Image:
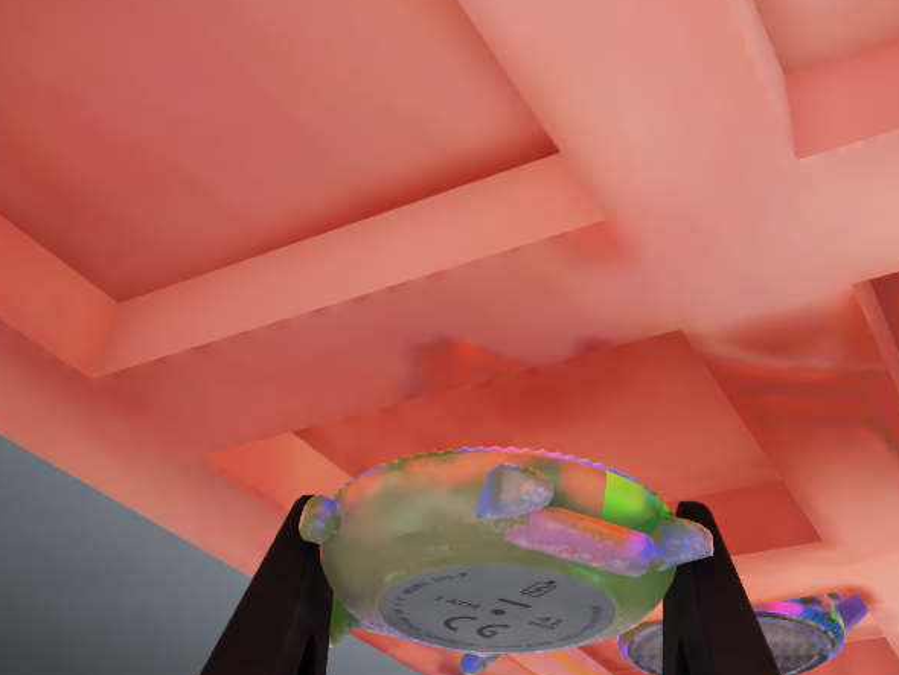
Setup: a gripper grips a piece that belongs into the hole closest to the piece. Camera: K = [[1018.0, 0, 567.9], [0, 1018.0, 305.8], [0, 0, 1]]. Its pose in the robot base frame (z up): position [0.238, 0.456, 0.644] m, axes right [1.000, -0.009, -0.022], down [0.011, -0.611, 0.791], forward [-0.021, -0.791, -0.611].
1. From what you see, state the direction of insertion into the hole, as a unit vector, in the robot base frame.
[0.00, 0.00, -1.00]
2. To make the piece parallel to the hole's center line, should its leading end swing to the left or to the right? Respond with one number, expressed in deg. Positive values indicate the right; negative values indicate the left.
1
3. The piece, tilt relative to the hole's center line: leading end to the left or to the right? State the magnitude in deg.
left, 1°
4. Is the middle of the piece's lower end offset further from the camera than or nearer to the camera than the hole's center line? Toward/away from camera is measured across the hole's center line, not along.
nearer
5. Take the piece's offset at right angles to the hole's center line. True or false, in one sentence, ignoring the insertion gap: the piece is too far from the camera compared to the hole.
False, it is not too far from the camera.
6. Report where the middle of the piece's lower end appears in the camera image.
[501, 524]
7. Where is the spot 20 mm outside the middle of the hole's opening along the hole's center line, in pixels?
[525, 640]
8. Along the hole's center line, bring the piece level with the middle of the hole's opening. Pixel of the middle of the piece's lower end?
[507, 444]
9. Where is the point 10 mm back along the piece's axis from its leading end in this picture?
[498, 604]
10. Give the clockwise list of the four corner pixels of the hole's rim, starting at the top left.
[202, 453], [682, 327], [825, 540], [437, 607]
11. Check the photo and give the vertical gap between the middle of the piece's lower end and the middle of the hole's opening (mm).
11.2 mm
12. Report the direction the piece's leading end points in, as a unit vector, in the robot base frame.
[-0.02, 0.01, -1.00]
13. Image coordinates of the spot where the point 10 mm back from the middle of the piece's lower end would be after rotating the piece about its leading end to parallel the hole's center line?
[496, 603]
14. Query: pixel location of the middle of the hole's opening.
[532, 499]
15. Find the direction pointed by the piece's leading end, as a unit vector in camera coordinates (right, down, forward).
[0.00, -0.80, 0.61]
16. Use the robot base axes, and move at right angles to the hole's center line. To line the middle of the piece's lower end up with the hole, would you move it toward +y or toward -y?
-y
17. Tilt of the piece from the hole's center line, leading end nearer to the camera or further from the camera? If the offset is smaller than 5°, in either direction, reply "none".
none
